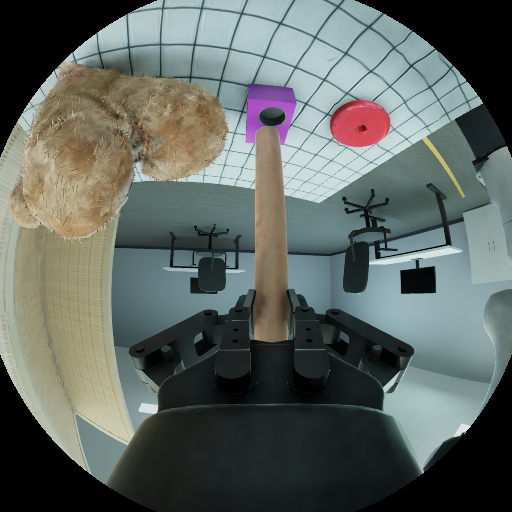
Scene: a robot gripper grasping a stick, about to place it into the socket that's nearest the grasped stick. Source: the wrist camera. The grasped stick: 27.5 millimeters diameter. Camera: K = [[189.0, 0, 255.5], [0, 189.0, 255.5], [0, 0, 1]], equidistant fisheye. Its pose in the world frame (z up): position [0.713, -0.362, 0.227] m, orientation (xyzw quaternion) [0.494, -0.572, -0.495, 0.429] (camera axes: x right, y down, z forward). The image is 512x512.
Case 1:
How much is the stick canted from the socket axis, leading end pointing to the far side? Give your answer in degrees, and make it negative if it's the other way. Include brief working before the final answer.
If it were straight, the stick would be seen about 45° from end-on
It's seen about 42° from end-on
Its tail end leans 45 - 42 = 3° to the near side, so its leading end points to the far side
Answer: 3

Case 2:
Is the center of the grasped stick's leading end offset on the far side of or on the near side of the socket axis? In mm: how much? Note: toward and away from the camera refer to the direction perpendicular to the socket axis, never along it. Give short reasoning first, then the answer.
Leading end at [267, 134], socket at [272, 117]
Gap along the axis ≈ 23.6 mm
Pushed straight in, it lands at [266, 121]
Its miss has a component of 4.3 px to the far side
Scale that way ≈ 0.58 px/mm
Offset = 4.3 / 0.58 = 7.4 mm
Answer: far side, 7.4 mm

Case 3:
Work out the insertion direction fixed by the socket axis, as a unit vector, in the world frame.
[0.00, 0.00, -1.00]

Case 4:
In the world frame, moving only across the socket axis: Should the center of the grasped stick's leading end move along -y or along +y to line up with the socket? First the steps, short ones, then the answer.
Move right ≈ 7.2 mm, along [-0.04, -1.00, 0.00]
Move to the far side ≈ -7.3 mm, along [-1.00, 0.04, 0.00]
y: 7.2 × -1.0 + -7.3 × 0.04 = -7.5 mm
Answer: -y

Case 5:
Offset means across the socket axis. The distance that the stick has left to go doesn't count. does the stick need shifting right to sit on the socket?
yes

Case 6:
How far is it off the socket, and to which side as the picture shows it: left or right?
7.2 mm to the left

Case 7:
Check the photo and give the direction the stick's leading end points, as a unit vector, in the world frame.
[-0.05, 0.00, -1.00]
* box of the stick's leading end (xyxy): [255, 125, 279, 141]
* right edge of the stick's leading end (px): [279, 133]
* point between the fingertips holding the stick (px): [271, 303]
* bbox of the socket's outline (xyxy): [259, 107, 285, 125]
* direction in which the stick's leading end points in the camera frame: [0.00, -0.98, 0.19]
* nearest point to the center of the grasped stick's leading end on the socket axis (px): [273, 129]
